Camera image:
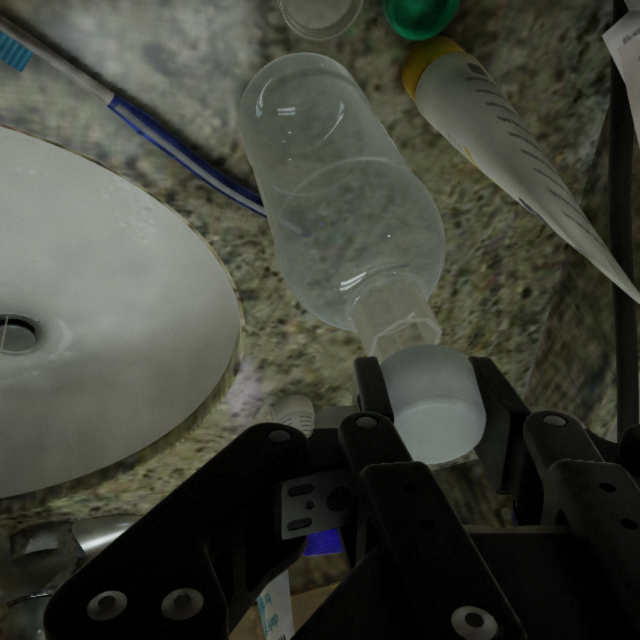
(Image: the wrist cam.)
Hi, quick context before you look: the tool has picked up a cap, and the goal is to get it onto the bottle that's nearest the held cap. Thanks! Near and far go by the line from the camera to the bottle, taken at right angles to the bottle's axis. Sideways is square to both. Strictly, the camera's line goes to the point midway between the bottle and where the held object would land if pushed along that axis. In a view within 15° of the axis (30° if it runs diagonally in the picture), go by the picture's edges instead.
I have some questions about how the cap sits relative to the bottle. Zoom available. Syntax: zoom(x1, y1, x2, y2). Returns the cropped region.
zoom(330, 270, 530, 470)
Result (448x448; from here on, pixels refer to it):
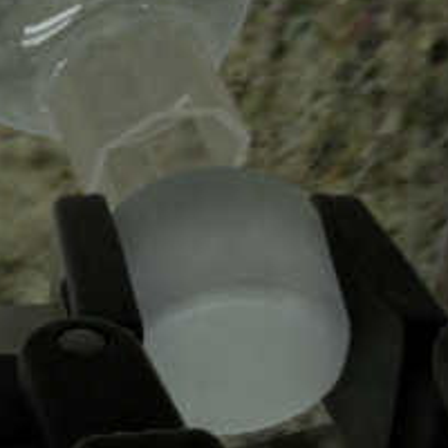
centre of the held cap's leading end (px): (207,249)
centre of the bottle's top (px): (168,168)
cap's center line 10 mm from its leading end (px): (219,309)
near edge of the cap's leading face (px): (176,171)
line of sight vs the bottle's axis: 52°
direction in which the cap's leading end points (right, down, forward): [-0.02, -0.64, 0.77]
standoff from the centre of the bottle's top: 15 mm
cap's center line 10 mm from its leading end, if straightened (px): (235,312)
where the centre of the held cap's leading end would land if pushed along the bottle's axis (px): (170,166)
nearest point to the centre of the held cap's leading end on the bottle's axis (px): (205,251)
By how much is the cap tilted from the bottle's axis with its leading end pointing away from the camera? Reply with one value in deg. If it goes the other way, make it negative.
10
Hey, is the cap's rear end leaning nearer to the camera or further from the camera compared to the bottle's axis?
nearer
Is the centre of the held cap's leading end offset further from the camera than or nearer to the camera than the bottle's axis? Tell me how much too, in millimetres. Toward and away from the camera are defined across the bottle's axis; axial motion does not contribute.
0 mm
